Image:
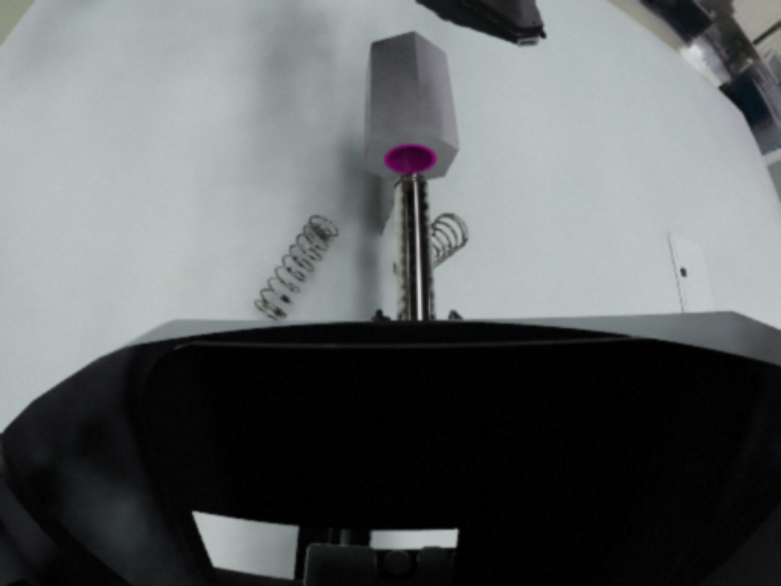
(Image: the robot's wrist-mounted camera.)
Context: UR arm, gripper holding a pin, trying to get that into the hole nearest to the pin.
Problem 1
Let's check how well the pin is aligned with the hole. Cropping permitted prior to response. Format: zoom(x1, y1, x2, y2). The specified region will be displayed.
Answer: zoom(280, 90, 500, 310)
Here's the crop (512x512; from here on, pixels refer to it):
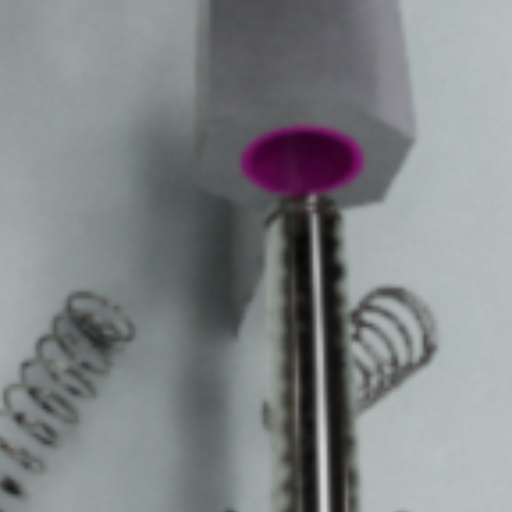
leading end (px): (304, 214)
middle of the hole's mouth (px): (302, 162)
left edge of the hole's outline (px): (249, 164)
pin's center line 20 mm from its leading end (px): (309, 326)
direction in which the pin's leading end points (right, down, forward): [-0.01, -0.93, 0.36]
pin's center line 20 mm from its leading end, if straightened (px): (309, 332)
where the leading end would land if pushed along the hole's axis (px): (302, 176)
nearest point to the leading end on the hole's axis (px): (304, 201)

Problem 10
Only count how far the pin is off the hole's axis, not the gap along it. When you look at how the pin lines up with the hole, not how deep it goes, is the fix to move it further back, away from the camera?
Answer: No

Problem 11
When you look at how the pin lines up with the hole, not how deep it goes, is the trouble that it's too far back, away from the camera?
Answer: Yes

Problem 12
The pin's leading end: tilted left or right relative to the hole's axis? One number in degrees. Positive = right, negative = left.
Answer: 0

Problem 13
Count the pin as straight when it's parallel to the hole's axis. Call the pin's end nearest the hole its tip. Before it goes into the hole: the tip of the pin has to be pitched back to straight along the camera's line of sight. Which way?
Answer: Toward the lens

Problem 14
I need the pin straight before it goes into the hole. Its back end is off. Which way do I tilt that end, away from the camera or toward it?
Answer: Away from the camera.
